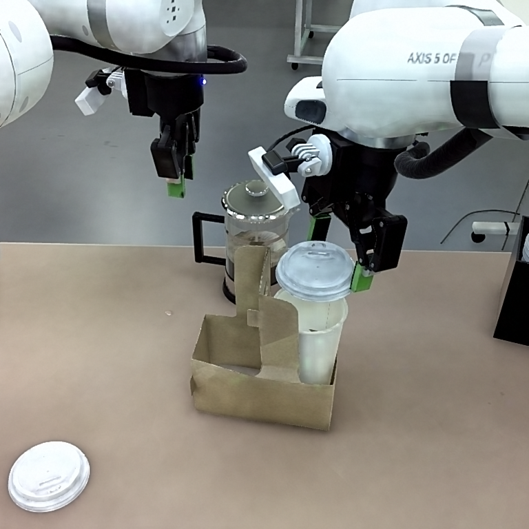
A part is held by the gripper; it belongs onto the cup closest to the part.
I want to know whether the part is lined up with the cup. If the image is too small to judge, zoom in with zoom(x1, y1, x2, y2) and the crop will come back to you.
zoom(210, 210, 380, 380)
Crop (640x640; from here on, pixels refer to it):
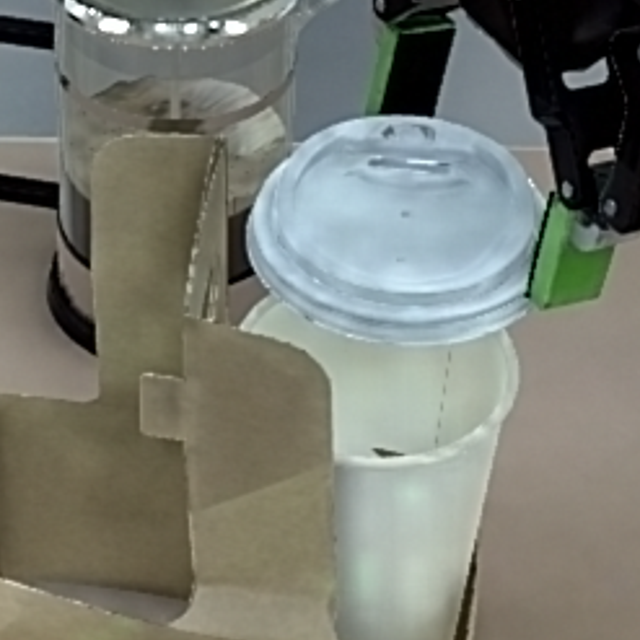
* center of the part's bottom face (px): (402, 241)
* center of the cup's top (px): (373, 359)
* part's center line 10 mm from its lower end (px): (404, 215)
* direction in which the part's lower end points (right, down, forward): [-0.02, 0.77, 0.64]
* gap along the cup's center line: 44.4 mm
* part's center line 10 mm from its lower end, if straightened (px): (404, 215)
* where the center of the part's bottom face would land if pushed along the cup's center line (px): (394, 351)
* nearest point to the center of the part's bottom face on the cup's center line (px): (380, 249)
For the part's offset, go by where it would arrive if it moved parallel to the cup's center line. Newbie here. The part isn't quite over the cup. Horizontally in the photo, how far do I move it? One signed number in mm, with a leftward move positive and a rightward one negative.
+6.3 mm
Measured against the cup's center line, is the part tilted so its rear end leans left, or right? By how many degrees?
right, 1°
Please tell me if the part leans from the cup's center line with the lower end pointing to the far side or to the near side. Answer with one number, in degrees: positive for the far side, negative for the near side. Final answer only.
0
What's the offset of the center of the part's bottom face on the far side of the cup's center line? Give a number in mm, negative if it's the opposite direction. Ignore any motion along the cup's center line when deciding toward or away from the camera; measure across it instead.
4.4
